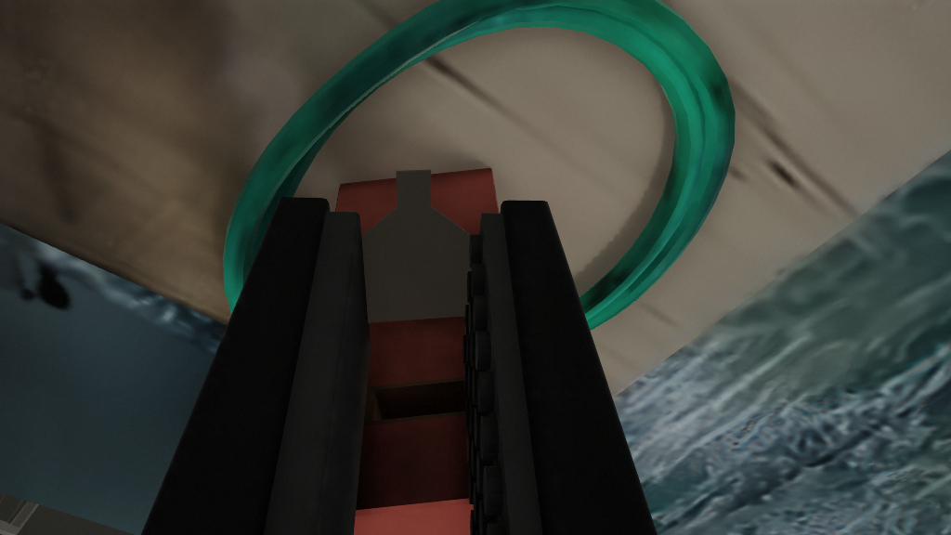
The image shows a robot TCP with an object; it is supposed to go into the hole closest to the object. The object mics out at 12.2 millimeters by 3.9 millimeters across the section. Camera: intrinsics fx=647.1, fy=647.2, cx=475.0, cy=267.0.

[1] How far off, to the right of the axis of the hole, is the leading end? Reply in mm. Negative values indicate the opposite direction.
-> 0

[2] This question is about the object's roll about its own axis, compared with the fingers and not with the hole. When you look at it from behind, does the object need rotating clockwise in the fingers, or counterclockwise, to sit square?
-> clockwise

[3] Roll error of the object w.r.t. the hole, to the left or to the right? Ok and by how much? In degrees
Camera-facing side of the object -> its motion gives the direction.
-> 5° right

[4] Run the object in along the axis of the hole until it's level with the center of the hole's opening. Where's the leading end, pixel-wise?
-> [429, 398]

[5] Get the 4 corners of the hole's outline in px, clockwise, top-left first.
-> [374, 389], [480, 378], [483, 409], [372, 420]

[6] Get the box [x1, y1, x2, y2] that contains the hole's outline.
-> [372, 378, 483, 420]

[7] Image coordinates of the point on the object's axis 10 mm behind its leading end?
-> [415, 258]

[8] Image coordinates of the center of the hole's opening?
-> [427, 399]

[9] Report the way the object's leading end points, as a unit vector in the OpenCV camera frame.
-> [-0.05, 0.76, 0.64]

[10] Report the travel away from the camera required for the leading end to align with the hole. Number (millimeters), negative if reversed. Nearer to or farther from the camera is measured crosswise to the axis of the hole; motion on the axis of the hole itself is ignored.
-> 0

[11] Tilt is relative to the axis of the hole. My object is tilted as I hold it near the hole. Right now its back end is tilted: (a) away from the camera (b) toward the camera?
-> b

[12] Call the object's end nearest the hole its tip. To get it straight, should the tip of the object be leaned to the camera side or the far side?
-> Lean it 2° to the camera side.

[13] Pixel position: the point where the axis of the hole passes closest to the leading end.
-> [413, 330]

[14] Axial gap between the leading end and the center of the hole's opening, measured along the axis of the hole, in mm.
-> 12 mm

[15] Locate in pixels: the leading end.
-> [416, 330]
